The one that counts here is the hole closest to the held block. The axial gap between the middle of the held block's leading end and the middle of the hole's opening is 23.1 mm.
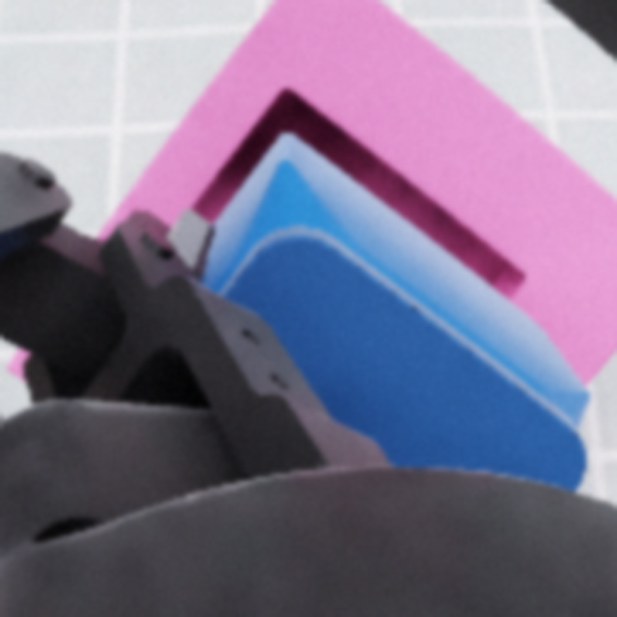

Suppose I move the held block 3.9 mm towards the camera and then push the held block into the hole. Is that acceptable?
Yes. It's already straight, so go ahead.
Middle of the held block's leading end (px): [317, 356]
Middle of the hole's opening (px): [313, 304]
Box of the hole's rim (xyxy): [98, 85, 528, 500]
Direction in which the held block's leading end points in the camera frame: [-0.04, -0.36, 0.93]
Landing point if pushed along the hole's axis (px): [312, 322]
